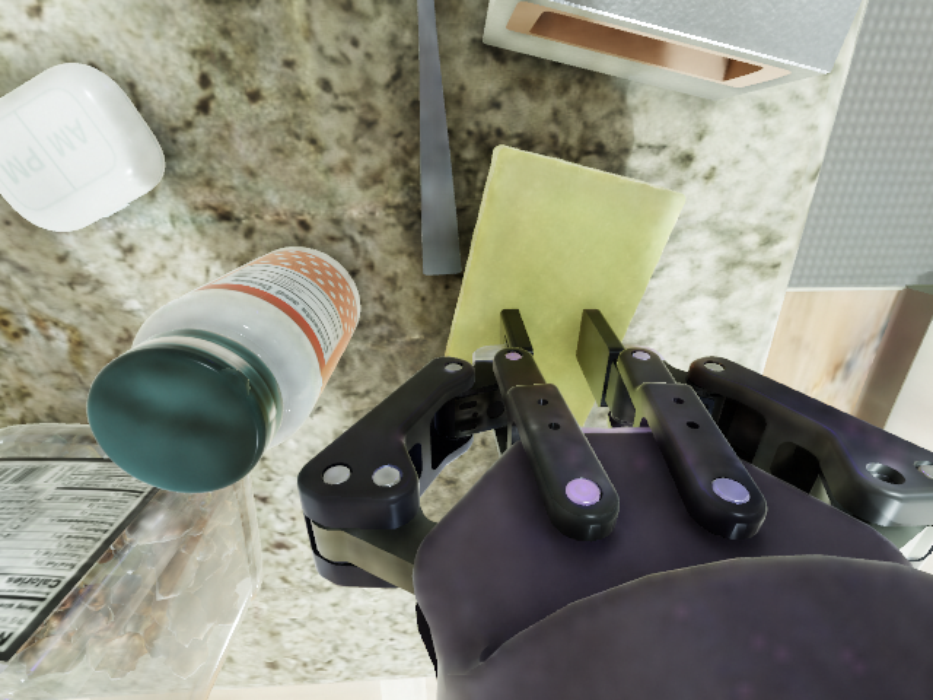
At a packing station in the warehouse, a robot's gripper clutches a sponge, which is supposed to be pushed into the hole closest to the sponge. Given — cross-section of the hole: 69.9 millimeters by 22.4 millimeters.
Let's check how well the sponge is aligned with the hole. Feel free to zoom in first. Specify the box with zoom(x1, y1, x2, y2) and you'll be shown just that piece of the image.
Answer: zoom(390, 0, 920, 530)
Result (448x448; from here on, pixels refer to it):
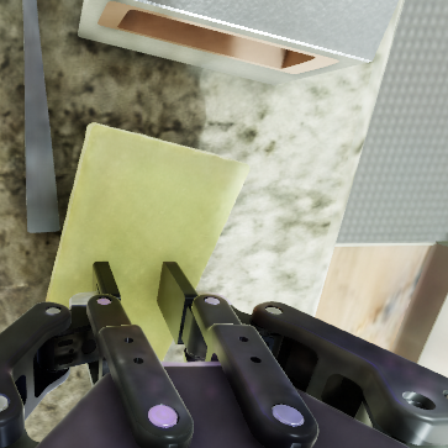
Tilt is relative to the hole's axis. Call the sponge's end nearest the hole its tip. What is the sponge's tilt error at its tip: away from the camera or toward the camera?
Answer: The tip is off by 5° toward the camera.
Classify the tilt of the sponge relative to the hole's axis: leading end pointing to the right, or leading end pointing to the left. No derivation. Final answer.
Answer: Right
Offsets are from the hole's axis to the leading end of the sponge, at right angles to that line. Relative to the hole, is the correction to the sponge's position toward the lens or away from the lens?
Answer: Toward the lens
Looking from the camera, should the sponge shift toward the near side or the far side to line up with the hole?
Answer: Near side
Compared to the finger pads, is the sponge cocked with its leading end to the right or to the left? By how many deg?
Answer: 13° right
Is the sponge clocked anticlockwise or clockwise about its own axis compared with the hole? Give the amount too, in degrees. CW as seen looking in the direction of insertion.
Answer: 1° anticlockwise
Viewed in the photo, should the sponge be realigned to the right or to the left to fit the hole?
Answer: Right
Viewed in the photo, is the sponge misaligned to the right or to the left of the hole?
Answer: Left
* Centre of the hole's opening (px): [213, 41]
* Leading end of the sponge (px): [169, 142]
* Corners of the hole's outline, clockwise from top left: [129, 8], [319, 57], [281, 69], [116, 27]
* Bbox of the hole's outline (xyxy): [116, 8, 319, 69]
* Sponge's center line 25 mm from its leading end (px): [149, 200]
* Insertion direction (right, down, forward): [0.19, -0.91, -0.37]
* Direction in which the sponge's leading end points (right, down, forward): [0.23, -0.86, -0.46]
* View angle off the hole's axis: 75°
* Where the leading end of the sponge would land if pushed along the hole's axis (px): [196, 43]
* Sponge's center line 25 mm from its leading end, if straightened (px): [152, 201]
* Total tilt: 6°
